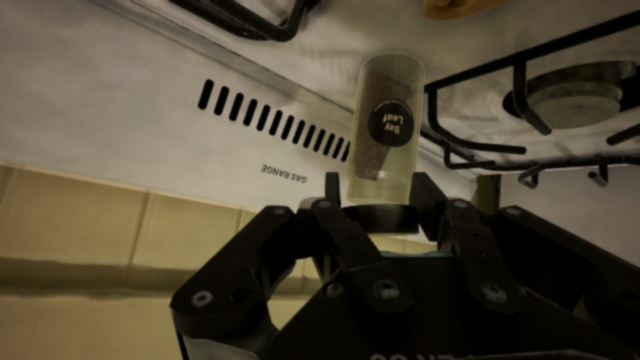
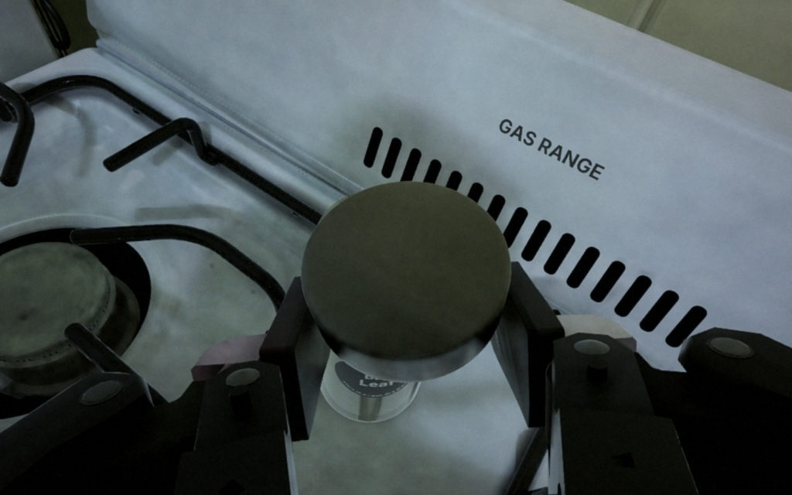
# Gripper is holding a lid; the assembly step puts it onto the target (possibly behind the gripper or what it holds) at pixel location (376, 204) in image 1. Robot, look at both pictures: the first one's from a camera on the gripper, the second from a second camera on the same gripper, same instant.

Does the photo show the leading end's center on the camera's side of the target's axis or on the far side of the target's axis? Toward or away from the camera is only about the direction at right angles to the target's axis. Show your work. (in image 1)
Image 1: leading end at (375, 209), target at (376, 204)
Image 2: leading end at (407, 290), target at (386, 240)
Let g be the gap along the axis, d the offset away from image 1's camera, and s the offset to the right in image 1
s ≈ -0.4 mm
In image 1 it looks 2.9 mm out along the axis: 0.99 g + 0.12 d = 2.9
In image 2 it looks -11.0 mm out along the axis: 0.62 g + 0.75 d - 0.24 s = -11.0
Solving: g = 5.2 mm, d = -19.1 mm
Answer: Camera's side
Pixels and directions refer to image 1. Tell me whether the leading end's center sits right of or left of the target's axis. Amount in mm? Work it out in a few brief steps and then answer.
Leading end at (375, 209), target at (376, 204)
Gap along the axis ≈ 5.3 mm
Pushed straight on, it lands at (376, 199)
Its miss has a component of 0.7 px left
Scale that way ≈ 1.75 px/mm
Offset = 0.7 / 1.75 = 0.4 mm
Answer: Left, 0.4 mm
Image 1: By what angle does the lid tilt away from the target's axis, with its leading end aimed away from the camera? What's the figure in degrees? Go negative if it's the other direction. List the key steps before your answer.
If it were straight, the lid would be seen about 84° from end-on
It's seen about 83° from end-on
Its tail end leans 84 - 83 = 1° towards the camera, so its leading end points away from the camera
Answer: 1
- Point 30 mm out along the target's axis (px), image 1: (371, 253)
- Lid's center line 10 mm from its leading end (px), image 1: (376, 227)
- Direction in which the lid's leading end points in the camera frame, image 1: [-0.01, -0.97, 0.22]
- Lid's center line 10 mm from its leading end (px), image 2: (405, 268)
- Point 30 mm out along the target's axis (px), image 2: (398, 154)
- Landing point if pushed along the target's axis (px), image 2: (404, 302)
